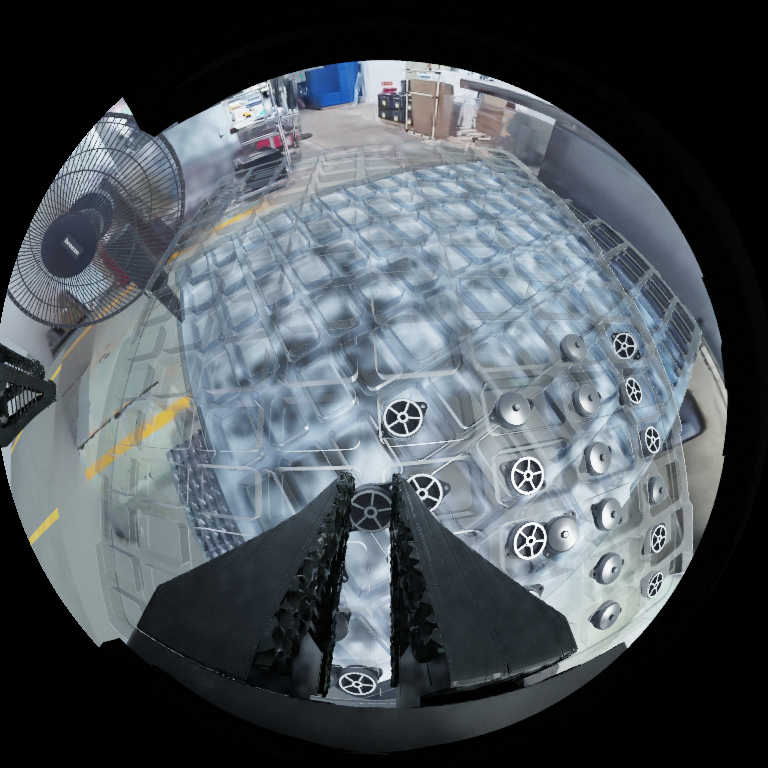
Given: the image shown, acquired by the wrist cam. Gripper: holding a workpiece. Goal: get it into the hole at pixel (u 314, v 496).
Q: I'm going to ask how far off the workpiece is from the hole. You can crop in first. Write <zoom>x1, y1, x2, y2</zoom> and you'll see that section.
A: <zoom>150, 350, 560, 760</zoom>
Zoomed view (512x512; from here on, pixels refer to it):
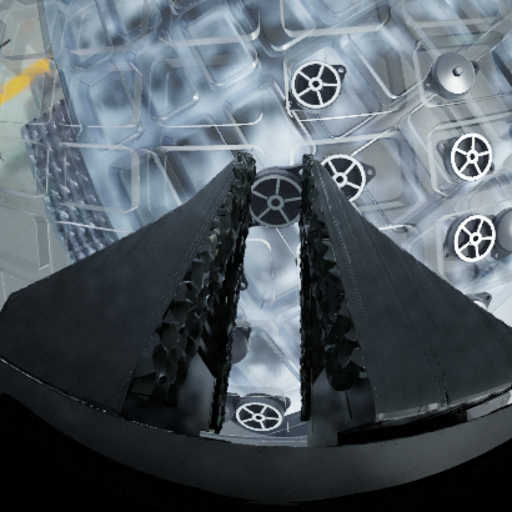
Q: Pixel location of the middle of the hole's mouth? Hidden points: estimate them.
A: [204, 182]
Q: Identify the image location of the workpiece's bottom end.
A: [276, 194]
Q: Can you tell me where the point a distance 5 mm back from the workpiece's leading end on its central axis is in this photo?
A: [276, 200]
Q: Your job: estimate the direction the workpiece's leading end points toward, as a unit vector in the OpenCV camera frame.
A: [0.01, 0.08, 1.00]
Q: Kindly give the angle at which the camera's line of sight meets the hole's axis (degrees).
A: 17
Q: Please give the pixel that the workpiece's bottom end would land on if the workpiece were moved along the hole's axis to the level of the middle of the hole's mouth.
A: [278, 193]
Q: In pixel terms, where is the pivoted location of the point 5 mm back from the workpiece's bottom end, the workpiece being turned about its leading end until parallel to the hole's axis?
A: [275, 195]
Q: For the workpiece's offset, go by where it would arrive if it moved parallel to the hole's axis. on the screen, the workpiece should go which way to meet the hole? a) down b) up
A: b
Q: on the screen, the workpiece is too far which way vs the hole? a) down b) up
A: a
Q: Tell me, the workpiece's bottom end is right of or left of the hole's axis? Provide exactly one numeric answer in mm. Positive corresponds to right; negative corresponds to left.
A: 24.8
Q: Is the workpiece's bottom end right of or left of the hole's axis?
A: Right
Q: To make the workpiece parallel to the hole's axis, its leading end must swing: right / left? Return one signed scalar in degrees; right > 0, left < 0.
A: 1
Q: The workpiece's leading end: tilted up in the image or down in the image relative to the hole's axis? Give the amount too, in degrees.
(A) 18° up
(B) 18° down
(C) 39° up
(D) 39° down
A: A
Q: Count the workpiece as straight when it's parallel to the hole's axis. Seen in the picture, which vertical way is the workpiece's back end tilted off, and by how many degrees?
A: Down, 18°
